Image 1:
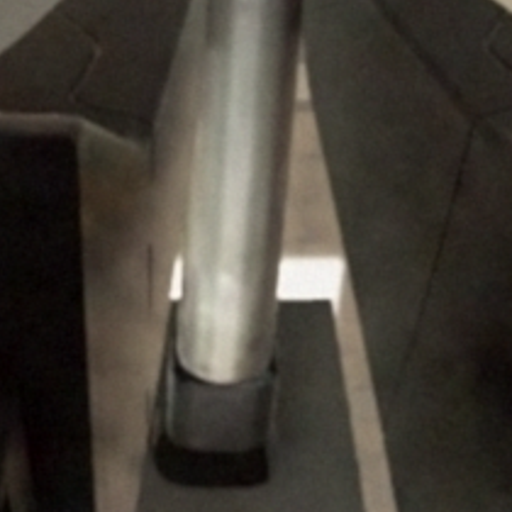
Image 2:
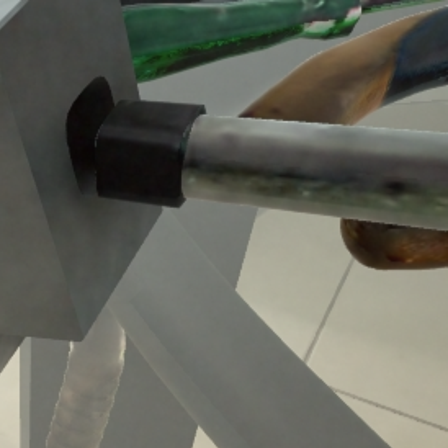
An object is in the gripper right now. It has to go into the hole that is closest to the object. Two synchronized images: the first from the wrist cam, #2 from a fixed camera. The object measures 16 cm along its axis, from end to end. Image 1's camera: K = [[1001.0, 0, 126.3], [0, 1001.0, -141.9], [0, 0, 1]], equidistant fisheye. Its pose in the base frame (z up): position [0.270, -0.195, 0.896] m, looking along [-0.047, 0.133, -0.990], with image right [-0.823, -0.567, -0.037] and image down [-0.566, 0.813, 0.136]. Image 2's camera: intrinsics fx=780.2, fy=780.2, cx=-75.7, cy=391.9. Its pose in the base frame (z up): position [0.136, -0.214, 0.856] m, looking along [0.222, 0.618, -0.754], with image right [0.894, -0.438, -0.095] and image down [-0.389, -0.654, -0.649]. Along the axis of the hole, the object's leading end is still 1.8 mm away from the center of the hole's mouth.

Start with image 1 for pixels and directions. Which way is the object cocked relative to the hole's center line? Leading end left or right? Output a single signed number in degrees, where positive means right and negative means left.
3
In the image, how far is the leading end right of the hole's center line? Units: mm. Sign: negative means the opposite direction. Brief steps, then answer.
Leading end at (218, 421), hole at (215, 439)
Gap along the axis ≈ 1.8 mm
Pushed straight in, it lands at (217, 428)
Its miss has a component of 0.1 px right
Scale that way ≈ 6.99 px/mm
Offset = 0.1 / 6.99 = 0.0 mm
So: 0.0
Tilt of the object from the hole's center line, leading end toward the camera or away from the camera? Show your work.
If it were straight, the object would be seen about 33° from end-on
It's seen about 43° from end-on
Its tail end leans 43 - 33 = 10° away from the camera, so its leading end points toward the camera
So: Toward
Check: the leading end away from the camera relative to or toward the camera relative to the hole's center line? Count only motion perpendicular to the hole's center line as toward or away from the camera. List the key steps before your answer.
Image 1: leading end at (218, 421), hole at (215, 439)
Image 2: leading end at (106, 148), hole at (94, 137)
Let g be the gap along the axis, d the offset away from image 1's camera, and s the offset to the right in image 1
s ≈ 0.0 mm
In image 1 it looks 2.7 mm out along the axis: 0.53 g + 0.85 d = 2.7
In image 2 it looks 1.9 mm out along the axis: 0.89 g + 0.14 d - 0.43 s = 1.9
Solving: g = 1.8 mm, d = 2.0 mm
So: Away
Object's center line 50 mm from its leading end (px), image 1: (239, 127)
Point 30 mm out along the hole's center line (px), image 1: (237, 313)
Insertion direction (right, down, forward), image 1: [-0.03, 0.90, 0.43]
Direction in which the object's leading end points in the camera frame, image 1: [0.00, 0.97, 0.25]
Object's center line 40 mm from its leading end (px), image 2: (375, 175)
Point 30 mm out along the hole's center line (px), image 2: (286, 123)
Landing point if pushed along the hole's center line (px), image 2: (96, 149)
